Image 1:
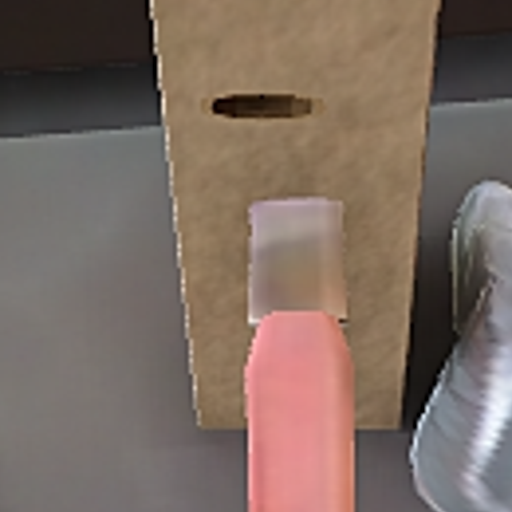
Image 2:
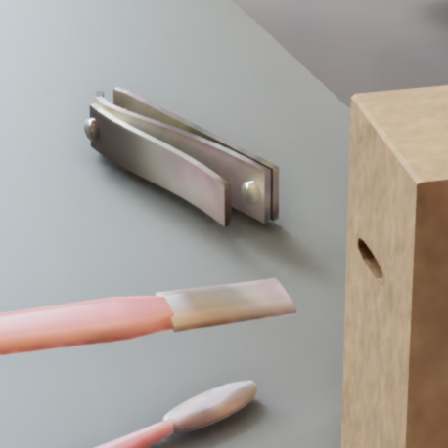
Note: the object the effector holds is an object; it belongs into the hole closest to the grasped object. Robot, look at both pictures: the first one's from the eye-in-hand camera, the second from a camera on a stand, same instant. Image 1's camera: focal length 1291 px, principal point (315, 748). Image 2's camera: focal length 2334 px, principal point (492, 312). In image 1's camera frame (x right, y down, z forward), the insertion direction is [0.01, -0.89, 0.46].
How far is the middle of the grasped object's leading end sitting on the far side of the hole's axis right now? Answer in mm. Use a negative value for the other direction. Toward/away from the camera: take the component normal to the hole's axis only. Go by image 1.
2

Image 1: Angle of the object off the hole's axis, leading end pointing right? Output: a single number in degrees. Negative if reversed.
-1
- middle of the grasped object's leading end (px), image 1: (296, 205)
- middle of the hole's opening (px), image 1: (262, 106)
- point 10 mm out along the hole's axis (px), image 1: (260, 178)
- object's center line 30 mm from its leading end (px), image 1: (300, 460)
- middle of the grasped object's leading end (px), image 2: (285, 296)
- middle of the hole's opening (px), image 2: (370, 259)
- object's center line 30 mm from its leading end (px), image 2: (31, 328)
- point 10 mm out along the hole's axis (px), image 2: (289, 269)
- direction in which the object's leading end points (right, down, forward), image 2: [0.93, -0.13, 0.34]
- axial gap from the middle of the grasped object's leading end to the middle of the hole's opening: 11 mm
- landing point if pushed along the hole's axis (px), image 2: (378, 284)
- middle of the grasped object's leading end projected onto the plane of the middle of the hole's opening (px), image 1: (298, 123)

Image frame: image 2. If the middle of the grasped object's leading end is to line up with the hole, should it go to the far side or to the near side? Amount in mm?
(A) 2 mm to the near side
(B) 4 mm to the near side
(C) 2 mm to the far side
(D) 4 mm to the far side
C

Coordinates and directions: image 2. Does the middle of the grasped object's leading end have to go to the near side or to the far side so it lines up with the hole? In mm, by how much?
far side, 2 mm

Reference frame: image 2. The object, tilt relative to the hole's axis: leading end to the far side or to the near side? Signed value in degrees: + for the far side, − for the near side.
1
